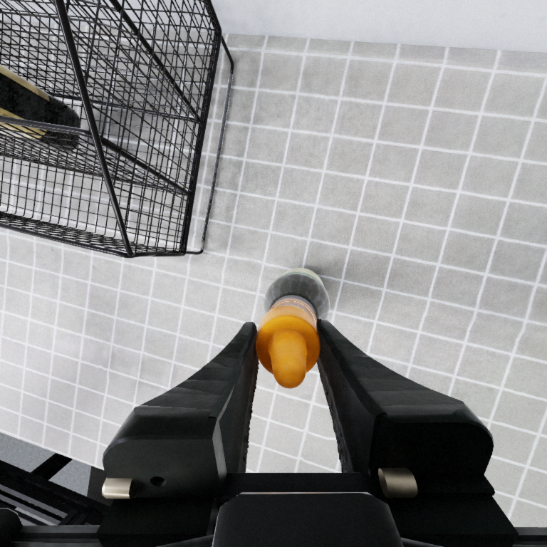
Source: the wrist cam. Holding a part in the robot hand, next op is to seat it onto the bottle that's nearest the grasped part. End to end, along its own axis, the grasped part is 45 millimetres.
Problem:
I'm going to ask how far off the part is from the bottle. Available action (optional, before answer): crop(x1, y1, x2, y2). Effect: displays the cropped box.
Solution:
crop(230, 290, 360, 420)
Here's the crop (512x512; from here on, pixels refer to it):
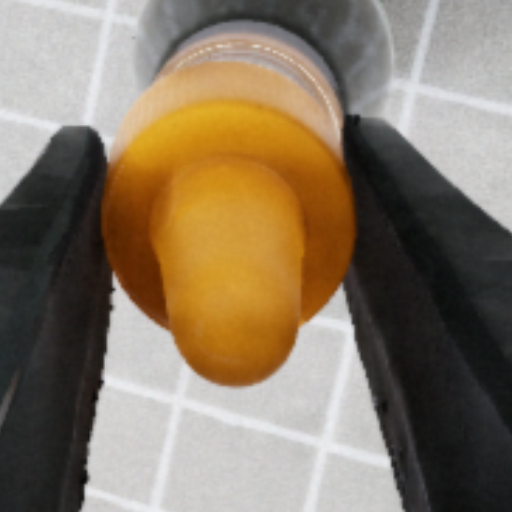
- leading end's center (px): (225, 174)
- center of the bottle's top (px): (239, 137)
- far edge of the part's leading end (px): (196, 283)
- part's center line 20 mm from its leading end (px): (229, 233)
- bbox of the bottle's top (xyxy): [156, 55, 324, 219]
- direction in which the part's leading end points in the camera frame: [0.04, -0.07, 1.00]
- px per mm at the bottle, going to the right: 6.6
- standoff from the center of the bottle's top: 17.5 mm
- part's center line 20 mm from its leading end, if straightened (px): (208, 233)
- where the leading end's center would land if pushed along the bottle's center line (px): (236, 135)

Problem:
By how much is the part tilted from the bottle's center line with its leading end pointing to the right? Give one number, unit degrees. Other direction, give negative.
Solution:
-6

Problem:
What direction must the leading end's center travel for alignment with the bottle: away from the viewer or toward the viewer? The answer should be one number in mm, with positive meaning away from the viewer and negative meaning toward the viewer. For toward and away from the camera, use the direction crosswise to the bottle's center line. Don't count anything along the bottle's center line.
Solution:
0.2

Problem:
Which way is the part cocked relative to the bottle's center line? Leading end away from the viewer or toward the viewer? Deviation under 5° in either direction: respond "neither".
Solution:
neither

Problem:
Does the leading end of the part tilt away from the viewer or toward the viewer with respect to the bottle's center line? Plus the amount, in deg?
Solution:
2° away
